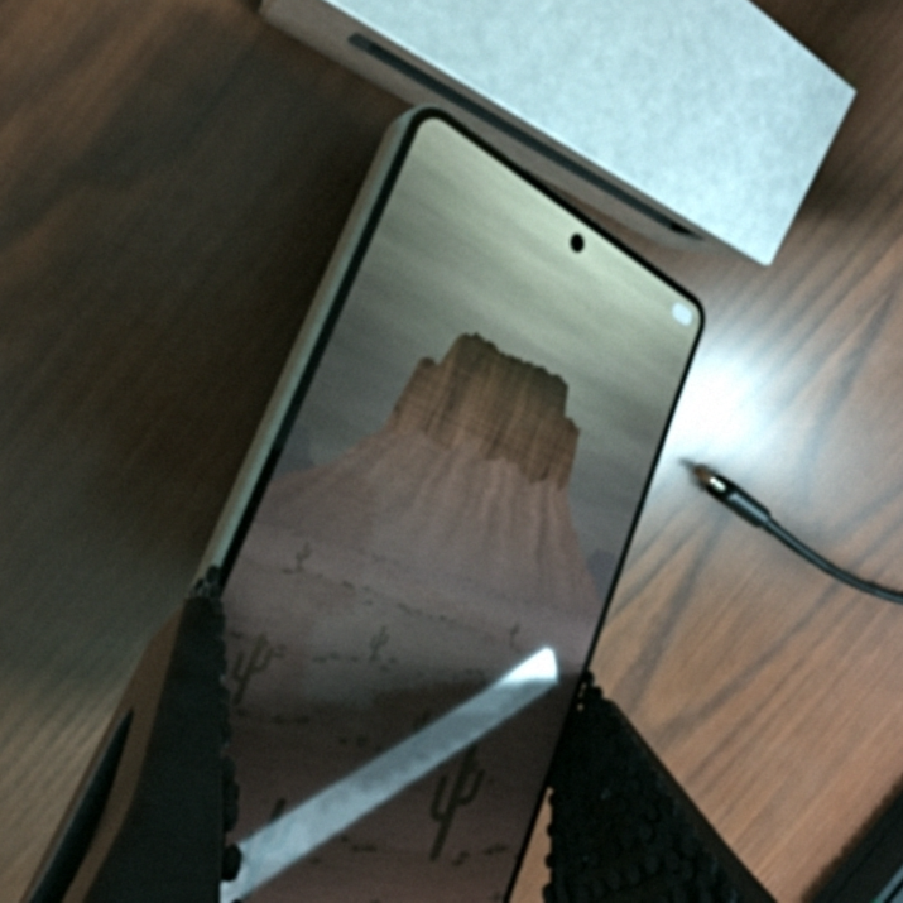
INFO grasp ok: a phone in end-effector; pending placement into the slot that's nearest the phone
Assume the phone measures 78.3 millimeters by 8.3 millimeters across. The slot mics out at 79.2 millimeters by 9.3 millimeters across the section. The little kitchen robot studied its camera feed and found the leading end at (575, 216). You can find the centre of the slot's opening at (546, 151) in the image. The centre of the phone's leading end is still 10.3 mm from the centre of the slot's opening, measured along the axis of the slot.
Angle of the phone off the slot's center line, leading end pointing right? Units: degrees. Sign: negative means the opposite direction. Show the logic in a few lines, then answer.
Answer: Leading end at (575, 216)
50 mm back along its center line: (483, 458)
If it were straight, that would be at (470, 448)
The difference has a component of 12.2 px right
At about 5.19 px/mm, that's 12.2 / 5.19 = 2.4 mm
Its rear end leans asin(2.4 / 50) = 3° that way, so its leading end points left
Answer: -3
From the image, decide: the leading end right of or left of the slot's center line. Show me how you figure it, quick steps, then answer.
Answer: Leading end at (575, 216), slot at (546, 151)
Gap along the axis ≈ 10.3 mm
Pushed straight in, it lands at (598, 165)
Its miss has a component of 52.7 px right
Scale that way ≈ 5.11 px/mm
Offset = 52.7 / 5.11 = 10.3 mm
Answer: right
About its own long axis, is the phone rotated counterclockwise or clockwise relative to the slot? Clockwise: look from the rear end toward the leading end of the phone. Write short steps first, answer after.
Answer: Across its leading end, its midline runs from (420, 102) to (693, 303)
Matched to the slot, that would run from (414, 106) to (701, 302)
So it's rolled about 4° clockwise
Answer: clockwise
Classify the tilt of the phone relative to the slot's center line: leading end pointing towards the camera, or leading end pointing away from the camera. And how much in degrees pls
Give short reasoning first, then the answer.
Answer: If it were straight, the phone would be seen about 82° from end-on
It's seen about 64° from end-on
Its rear end leans 82 - 64 = 18° towards the camera, so its leading end points away from the camera
Answer: 18° away
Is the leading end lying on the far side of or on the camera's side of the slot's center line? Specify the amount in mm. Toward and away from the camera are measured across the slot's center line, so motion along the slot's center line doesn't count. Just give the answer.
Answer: 8.3 mm to the camera's side
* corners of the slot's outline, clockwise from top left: (361, 49), (373, 42), (697, 234), (672, 230)
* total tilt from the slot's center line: 18°
